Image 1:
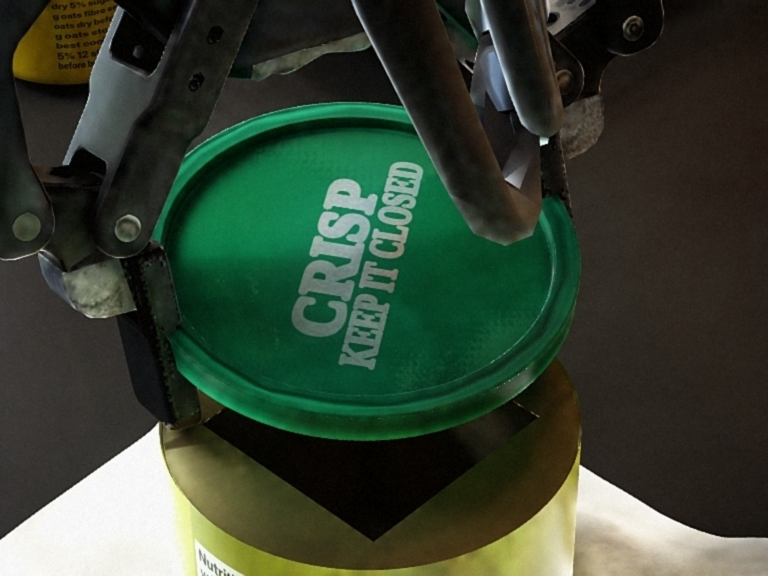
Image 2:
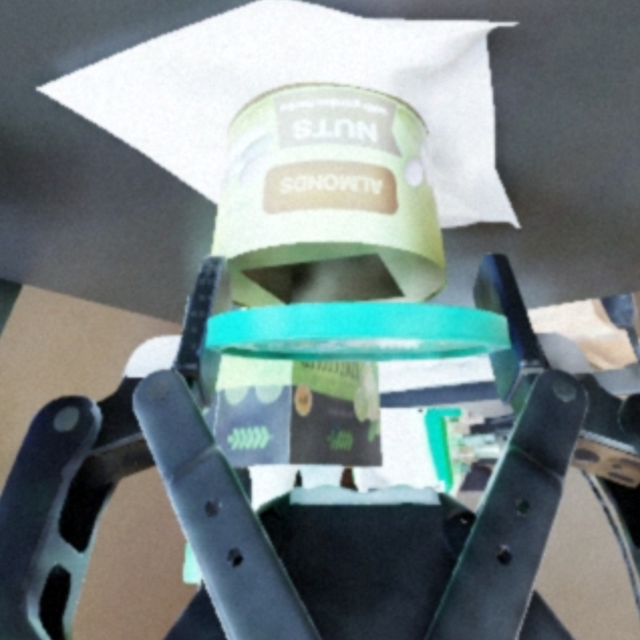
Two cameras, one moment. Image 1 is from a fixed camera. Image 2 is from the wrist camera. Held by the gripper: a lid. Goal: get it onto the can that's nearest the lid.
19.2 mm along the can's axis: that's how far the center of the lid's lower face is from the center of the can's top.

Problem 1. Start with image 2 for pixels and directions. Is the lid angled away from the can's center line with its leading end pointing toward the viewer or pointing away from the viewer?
toward

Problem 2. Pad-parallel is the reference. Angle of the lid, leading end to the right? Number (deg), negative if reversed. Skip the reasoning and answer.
-0.1

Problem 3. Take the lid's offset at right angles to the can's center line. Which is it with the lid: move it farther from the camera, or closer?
Move it farther from the camera, 19.8 mm.
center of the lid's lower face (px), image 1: (357, 274)
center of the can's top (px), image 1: (369, 418)
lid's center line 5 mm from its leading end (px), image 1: (358, 256)
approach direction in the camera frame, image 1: [0.01, 0.78, 0.63]
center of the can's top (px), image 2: (328, 284)
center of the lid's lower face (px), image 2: (355, 326)
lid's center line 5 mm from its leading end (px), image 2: (355, 344)
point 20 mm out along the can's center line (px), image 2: (328, 344)
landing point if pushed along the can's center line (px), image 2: (353, 264)
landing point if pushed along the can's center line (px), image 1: (358, 347)
